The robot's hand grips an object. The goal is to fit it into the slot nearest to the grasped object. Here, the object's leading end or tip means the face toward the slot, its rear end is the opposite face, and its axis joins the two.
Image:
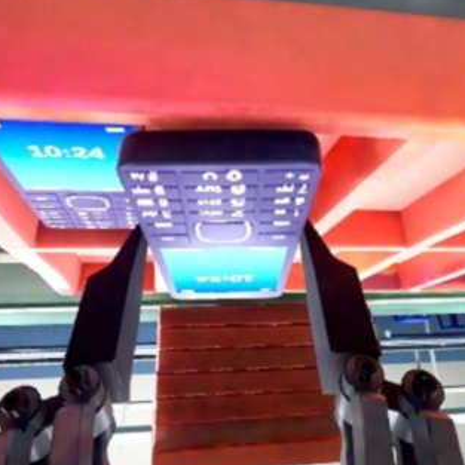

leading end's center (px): (224, 220)
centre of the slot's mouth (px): (259, 208)
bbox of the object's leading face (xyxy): [126, 124, 313, 272]
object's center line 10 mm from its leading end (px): (224, 245)
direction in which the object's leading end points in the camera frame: [-0.02, -0.84, 0.54]
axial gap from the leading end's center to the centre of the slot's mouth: 9.4 mm
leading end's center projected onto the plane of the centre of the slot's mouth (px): (224, 198)

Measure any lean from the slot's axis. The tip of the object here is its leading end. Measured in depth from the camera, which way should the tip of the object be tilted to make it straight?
Toward the camera

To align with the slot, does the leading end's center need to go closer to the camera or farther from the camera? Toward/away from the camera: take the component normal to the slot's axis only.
farther

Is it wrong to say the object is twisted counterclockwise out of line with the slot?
No

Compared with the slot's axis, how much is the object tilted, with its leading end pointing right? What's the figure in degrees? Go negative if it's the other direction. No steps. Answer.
1

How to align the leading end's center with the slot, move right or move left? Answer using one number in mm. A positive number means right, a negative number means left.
14.7
